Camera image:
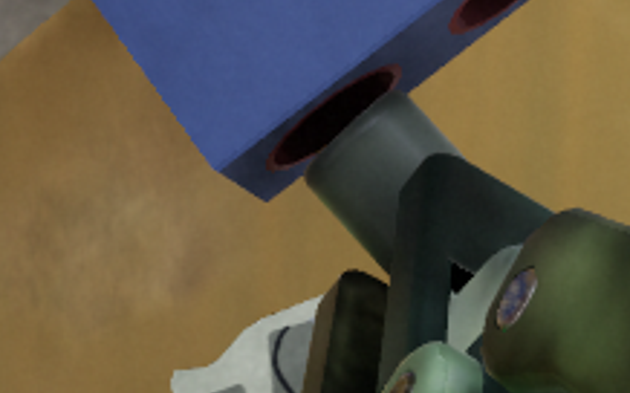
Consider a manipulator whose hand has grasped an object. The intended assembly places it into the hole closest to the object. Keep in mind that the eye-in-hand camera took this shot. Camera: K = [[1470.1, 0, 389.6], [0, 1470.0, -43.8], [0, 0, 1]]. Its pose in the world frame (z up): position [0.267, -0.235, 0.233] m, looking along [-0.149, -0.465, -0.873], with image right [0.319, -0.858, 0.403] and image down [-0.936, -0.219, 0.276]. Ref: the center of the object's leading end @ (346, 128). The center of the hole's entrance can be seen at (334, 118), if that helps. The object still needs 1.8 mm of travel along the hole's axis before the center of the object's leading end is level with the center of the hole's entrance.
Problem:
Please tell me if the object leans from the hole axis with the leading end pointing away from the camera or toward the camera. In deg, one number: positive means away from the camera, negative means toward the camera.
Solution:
-12

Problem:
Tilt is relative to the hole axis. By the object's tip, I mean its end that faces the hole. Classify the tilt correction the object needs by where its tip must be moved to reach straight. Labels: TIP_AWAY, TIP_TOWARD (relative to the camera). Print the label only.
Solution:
TIP_AWAY
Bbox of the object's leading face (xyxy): [297, 83, 395, 174]
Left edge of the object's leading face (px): (296, 175)

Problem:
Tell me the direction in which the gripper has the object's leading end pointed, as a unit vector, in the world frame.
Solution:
[0.45, 0.70, -0.55]
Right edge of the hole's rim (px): (394, 73)

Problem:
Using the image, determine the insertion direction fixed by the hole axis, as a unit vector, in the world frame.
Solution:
[0.46, 0.54, -0.71]
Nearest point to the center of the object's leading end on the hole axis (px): (344, 130)
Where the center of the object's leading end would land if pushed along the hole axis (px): (337, 116)
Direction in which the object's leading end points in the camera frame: [-0.68, -0.73, 0.09]

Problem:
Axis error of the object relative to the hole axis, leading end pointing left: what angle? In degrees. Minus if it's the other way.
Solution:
5

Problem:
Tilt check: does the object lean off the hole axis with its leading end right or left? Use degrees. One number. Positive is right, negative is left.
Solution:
-5
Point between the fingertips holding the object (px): (452, 266)
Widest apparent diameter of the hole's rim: 149 px
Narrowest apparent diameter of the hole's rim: 35 px
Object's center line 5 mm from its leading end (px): (375, 160)
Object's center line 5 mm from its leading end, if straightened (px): (372, 162)
